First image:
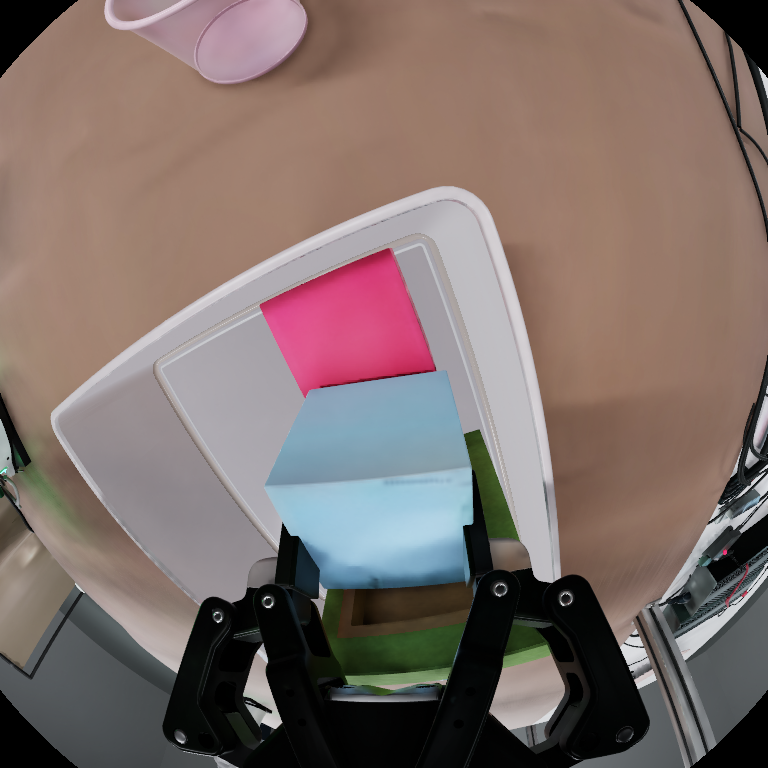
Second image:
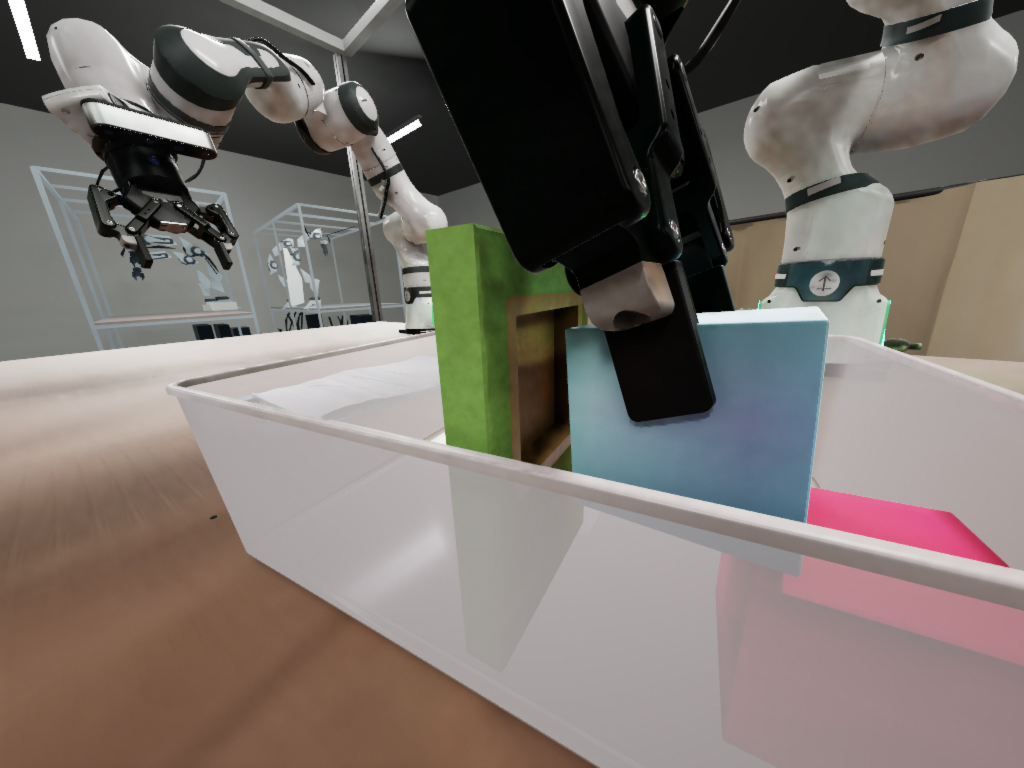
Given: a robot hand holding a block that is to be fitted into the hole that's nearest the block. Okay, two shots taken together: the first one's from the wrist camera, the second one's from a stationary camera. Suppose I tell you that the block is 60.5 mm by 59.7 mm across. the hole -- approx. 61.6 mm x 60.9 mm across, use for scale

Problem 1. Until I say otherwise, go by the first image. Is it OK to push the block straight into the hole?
Not yet. Tilt the block's rear end 8 degrees left and 7 degrees to the far side, pivoting on its leading end. Shift the block 4 mm to the near side. Then push it straight in.
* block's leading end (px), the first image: (398, 530)
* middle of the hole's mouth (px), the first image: (415, 563)
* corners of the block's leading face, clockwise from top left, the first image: (343, 489), (457, 477), (473, 580), (323, 589)
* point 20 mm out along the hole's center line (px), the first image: (402, 538)
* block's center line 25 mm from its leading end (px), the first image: (388, 492)
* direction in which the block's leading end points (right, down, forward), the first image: [0.18, 0.88, 0.44]
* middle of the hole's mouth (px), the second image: (553, 384)
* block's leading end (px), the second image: (606, 398)
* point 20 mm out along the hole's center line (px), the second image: (600, 389)
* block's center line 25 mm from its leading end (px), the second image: (674, 406)
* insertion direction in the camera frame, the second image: [-0.87, -0.10, 0.48]
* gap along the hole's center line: 22 mm
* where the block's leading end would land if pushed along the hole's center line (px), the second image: (554, 392)
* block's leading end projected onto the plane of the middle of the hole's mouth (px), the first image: (412, 557)
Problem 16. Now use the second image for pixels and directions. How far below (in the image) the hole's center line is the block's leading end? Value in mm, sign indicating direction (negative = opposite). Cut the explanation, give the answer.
3
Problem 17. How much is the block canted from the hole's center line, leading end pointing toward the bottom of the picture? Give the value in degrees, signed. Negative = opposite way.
1
